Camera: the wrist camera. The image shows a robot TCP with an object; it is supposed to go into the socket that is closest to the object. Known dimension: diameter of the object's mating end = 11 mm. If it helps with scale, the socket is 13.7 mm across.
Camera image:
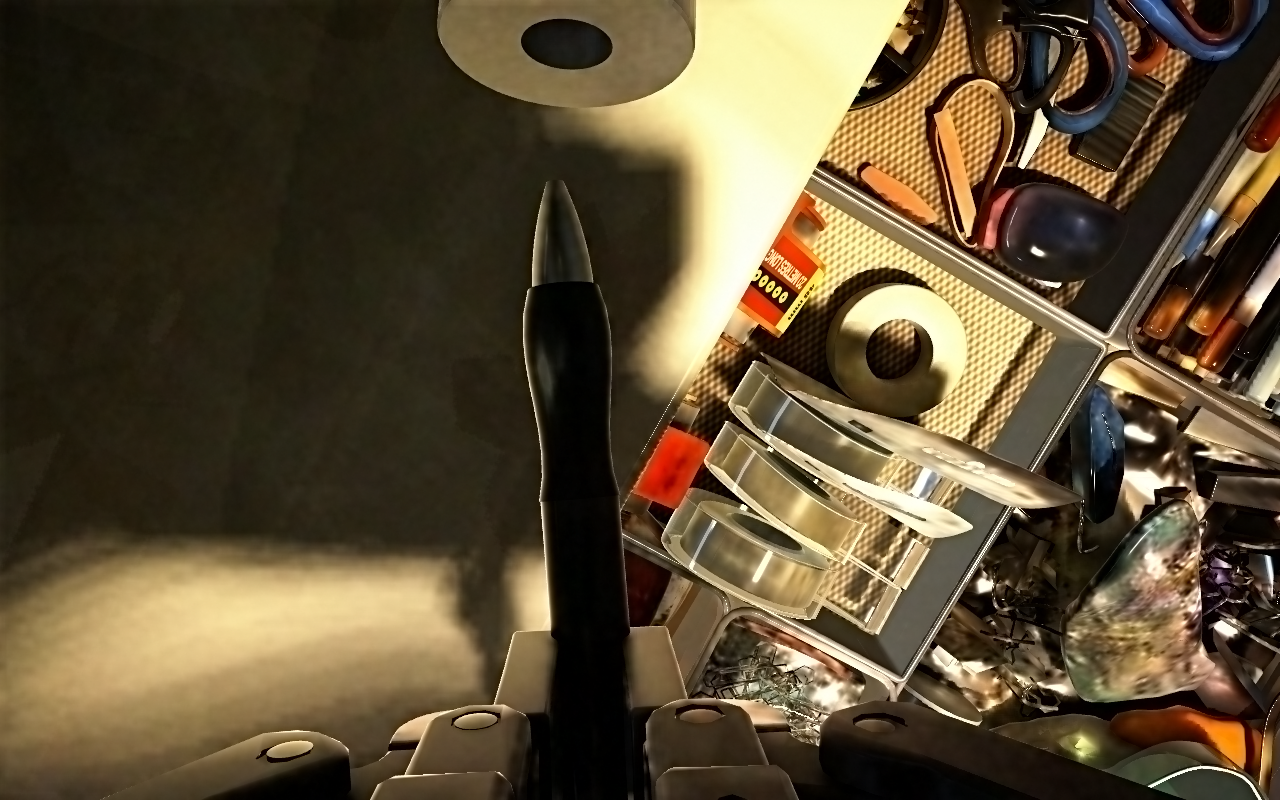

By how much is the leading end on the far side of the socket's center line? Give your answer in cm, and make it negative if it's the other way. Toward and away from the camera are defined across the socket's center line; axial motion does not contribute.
0.62
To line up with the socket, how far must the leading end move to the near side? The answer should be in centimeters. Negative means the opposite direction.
0.62
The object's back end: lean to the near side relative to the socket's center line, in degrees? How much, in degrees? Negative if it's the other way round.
-9
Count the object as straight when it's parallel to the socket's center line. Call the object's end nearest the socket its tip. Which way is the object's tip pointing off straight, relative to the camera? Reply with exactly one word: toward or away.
toward
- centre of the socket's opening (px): (566, 45)
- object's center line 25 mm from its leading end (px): (566, 343)
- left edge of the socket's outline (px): (520, 41)
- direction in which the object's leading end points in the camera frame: [-0.08, -0.99, 0.07]
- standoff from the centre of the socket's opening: 1.91 cm
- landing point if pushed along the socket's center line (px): (561, 66)
